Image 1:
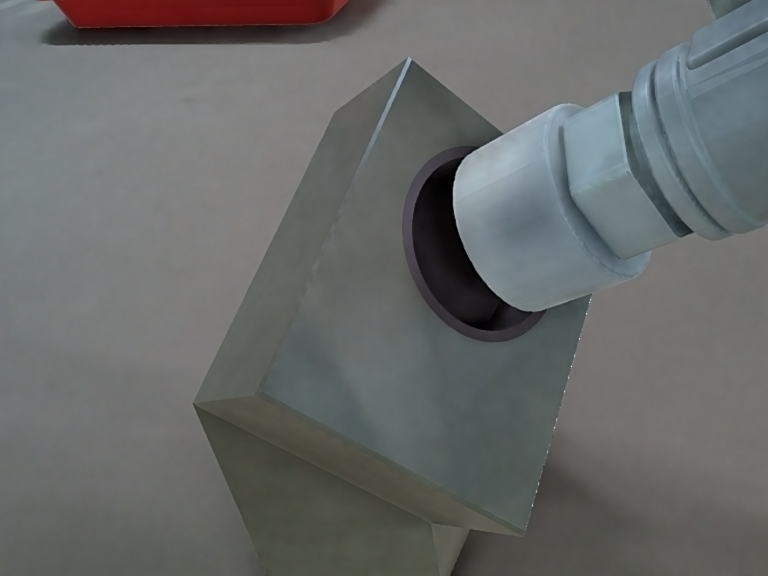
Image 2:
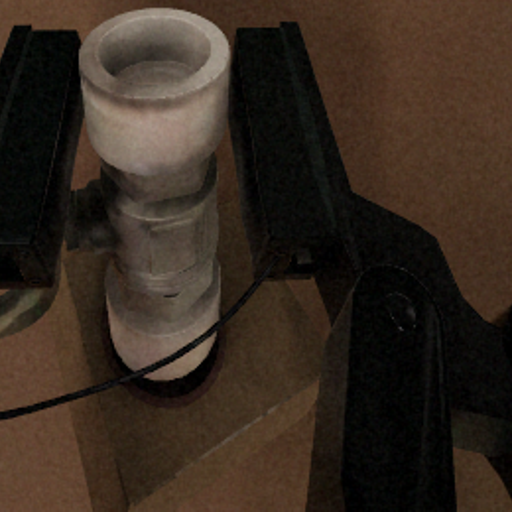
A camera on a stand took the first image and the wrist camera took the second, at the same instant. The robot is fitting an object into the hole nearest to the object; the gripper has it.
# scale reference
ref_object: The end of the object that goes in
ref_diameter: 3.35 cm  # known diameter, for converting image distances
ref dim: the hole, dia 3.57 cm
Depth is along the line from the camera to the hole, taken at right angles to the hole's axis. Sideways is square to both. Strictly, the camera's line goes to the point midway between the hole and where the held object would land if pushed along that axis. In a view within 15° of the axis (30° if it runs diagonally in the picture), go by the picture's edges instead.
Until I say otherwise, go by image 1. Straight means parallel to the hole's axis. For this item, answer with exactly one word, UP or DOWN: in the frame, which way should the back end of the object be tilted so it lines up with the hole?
DOWN

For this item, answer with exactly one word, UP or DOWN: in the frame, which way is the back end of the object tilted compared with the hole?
UP

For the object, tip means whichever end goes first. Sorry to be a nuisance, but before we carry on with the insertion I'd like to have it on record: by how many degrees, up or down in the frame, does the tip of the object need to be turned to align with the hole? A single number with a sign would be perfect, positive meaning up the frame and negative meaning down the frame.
+4.5°

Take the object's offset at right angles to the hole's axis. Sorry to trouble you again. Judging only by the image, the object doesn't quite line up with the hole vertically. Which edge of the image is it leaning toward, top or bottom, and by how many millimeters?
Top, 0.8 mm

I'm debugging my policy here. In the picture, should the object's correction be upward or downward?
Downward

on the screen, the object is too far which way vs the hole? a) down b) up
b

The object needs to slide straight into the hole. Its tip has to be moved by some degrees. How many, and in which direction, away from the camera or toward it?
13.9 degrees, away from the camera.

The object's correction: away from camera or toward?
Toward the camera.
